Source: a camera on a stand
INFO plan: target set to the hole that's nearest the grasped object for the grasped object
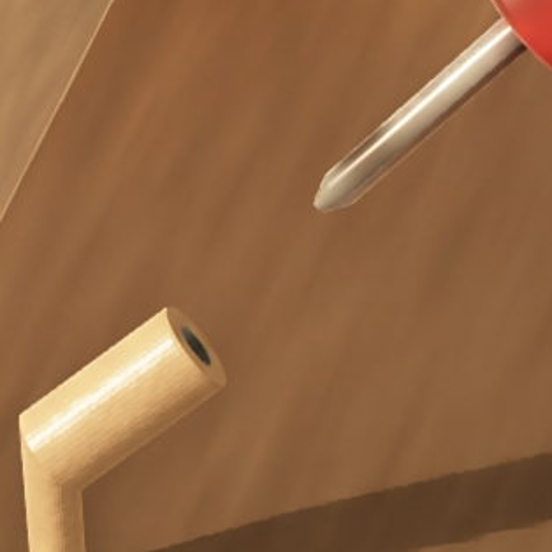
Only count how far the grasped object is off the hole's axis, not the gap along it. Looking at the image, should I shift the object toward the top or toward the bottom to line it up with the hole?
Shift it toward the bottom of the image.

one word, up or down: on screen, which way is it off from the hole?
up

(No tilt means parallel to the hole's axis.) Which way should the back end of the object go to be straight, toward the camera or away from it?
Away from the camera, by 2°.

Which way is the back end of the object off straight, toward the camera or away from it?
Toward the camera, by 2°.

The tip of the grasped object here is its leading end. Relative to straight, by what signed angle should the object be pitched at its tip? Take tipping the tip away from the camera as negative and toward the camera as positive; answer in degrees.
+2°

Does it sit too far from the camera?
No.

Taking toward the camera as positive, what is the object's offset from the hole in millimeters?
2.5 mm

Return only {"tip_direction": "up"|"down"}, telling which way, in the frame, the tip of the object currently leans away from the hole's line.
{"tip_direction": "down"}
